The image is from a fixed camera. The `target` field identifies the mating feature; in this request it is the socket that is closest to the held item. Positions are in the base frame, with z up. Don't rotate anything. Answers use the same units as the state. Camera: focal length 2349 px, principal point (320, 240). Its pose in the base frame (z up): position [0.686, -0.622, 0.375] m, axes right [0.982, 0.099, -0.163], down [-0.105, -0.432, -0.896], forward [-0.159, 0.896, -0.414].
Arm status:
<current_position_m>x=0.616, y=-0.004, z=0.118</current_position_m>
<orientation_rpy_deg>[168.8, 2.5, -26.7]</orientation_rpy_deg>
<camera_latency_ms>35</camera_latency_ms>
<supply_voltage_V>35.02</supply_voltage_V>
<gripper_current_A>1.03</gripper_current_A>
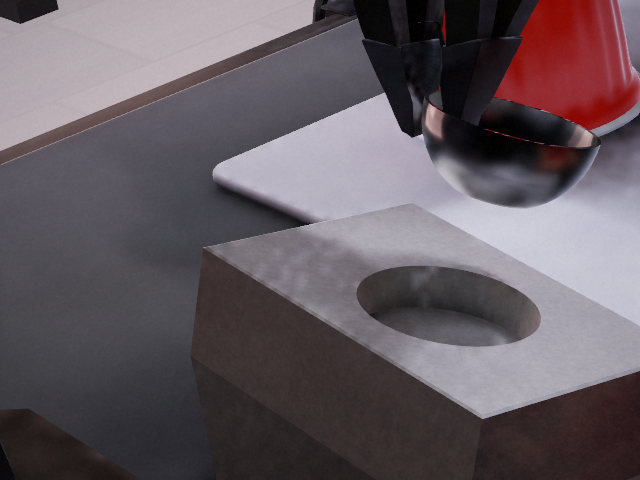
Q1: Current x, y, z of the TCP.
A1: x=0.616, y=-0.004, z=0.118
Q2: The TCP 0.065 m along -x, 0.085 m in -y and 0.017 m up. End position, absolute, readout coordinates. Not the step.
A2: x=0.551, y=-0.089, z=0.135
